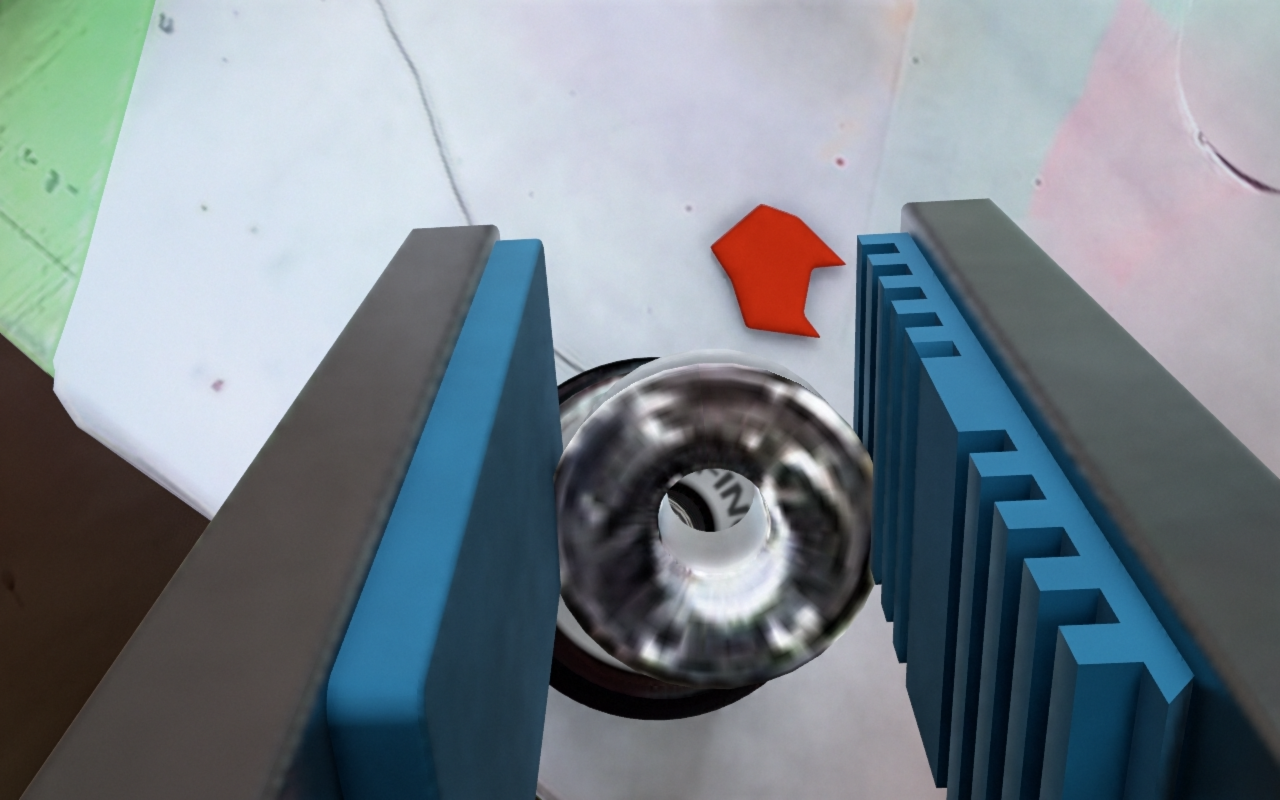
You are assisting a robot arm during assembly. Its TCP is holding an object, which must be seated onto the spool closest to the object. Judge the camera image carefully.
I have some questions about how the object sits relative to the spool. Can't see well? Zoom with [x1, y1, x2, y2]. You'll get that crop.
[360, 180, 980, 800]
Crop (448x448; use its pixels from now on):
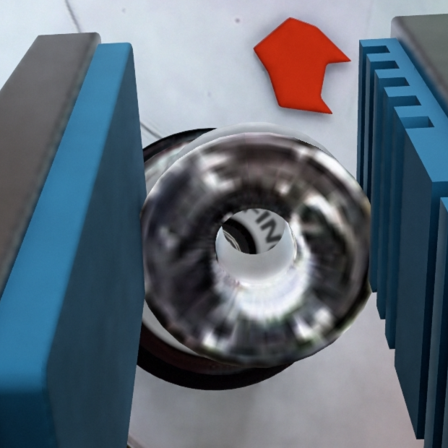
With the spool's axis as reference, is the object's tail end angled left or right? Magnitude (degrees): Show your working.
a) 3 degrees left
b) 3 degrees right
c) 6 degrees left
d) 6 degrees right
Leading end at (253, 224)
10 mm back along its center line: (256, 255)
If it were straight, that would be at (267, 215)
The difference has a component of 10.7 px left
At about 11.14 px/mm, that's 10.7 / 11.14 = 1.0 mm
Its tail end leans asin(1.0 / 10) = 6° that way, so its leading end points right
Final answer: c
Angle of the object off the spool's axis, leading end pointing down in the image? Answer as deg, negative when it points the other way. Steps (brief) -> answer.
Leading end at (253, 224)
10 mm back along its center line: (256, 255)
If it were straight, that would be at (267, 215)
The difference has a component of 39.0 px down in the image
At about 11.25 px/mm, that's 39.0 / 11.25 = 3.5 mm
Its tail end leans asin(3.5 / 10) = 20° that way, so its leading end points up in the image
Final answer: -20
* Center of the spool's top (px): (219, 253)
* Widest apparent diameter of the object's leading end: 210 px
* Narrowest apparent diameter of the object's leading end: 201 px
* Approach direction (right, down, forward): [-0.07, 0.15, 0.99]
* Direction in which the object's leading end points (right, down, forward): [0.03, -0.20, 0.98]
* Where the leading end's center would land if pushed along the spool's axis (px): (225, 240)
